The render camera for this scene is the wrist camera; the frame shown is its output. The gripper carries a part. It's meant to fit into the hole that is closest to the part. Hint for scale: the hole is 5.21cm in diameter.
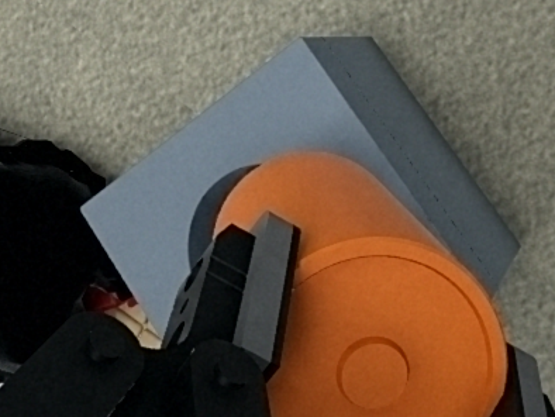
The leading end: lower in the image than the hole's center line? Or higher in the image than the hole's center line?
higher
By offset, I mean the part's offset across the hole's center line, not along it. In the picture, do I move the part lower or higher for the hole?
Move it lower in the picture.
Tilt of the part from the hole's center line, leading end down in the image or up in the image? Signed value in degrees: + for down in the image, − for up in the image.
-3.7
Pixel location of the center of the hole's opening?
(269, 253)
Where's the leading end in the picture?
(307, 245)
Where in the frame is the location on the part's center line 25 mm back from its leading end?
(323, 275)
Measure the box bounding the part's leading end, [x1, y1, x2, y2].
[212, 151, 400, 337]
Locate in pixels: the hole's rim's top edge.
(269, 163)
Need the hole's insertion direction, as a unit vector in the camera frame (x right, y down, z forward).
[0.33, -0.01, 0.94]
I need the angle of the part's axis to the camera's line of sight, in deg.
17.9
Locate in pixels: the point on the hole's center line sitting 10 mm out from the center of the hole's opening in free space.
(257, 261)
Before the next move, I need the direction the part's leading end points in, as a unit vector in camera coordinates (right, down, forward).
[-0.12, -0.08, 0.99]
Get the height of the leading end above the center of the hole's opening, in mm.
33
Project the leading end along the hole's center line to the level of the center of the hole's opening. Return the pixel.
(343, 221)
